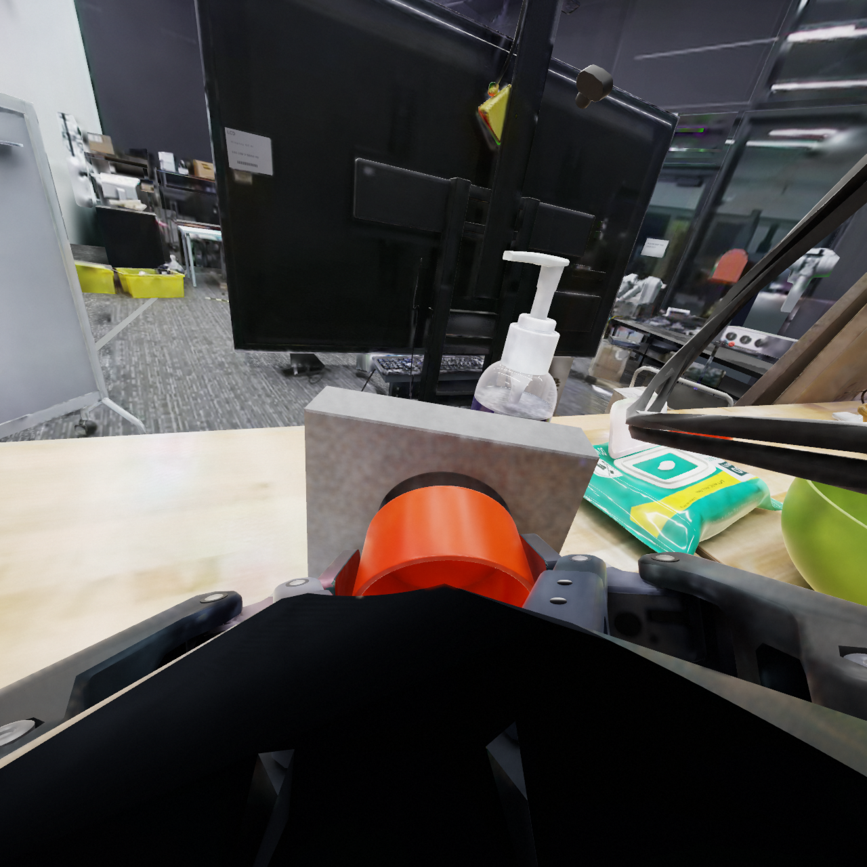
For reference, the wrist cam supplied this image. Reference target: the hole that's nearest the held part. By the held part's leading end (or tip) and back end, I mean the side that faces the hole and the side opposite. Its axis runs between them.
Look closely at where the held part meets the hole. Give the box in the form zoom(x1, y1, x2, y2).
zoom(270, 380, 560, 670)
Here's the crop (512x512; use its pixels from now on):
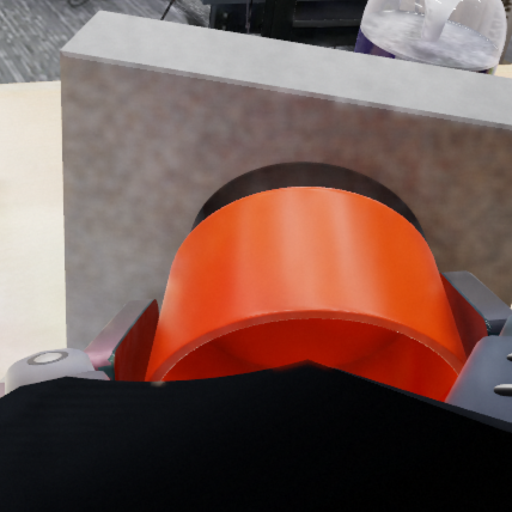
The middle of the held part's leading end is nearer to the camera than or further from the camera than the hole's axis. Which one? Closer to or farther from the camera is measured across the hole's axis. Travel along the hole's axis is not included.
Nearer
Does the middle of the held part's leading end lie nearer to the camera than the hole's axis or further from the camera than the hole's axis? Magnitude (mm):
9.4 mm nearer
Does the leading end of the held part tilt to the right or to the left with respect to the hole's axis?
Left
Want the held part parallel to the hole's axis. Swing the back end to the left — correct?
Yes
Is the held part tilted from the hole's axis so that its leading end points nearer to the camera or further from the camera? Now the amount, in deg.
4 degrees nearer
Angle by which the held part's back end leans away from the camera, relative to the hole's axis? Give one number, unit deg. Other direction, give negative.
4
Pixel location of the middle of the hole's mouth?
[307, 262]
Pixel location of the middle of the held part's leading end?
[302, 282]
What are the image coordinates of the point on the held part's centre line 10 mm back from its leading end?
[304, 318]
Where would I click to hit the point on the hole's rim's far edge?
[300, 347]
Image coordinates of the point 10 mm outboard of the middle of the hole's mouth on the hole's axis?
[304, 290]
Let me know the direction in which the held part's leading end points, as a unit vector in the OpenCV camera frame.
[-0.01, -0.53, 0.85]
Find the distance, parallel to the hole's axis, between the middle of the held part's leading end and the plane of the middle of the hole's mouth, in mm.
17.2 mm
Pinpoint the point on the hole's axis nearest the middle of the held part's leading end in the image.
[303, 313]
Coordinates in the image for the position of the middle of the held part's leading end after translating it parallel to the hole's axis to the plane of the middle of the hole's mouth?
[306, 233]
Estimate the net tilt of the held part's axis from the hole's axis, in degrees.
7
